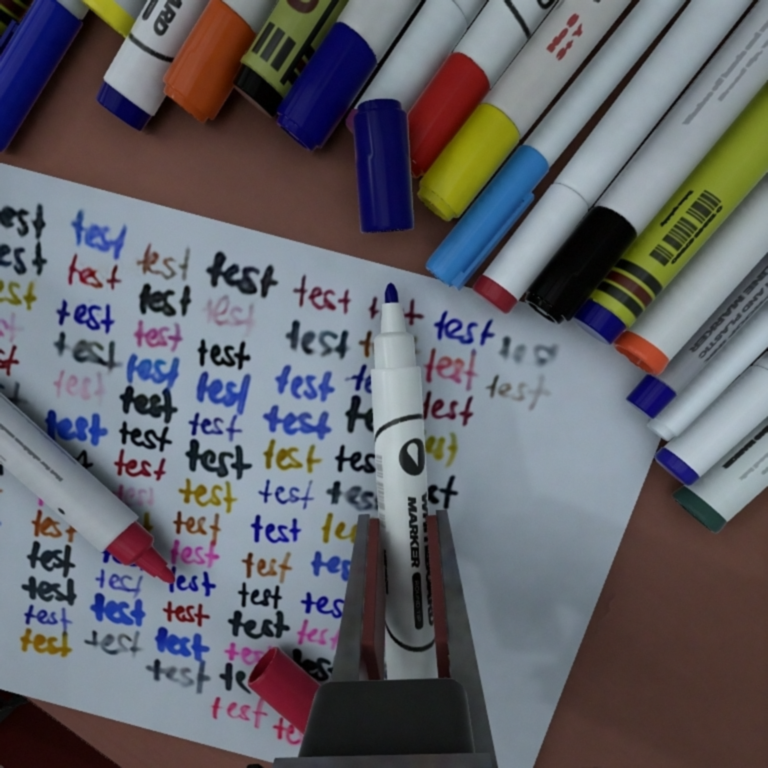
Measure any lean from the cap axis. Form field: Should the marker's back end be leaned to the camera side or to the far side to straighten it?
The back end should be leaned 14° to the far side.
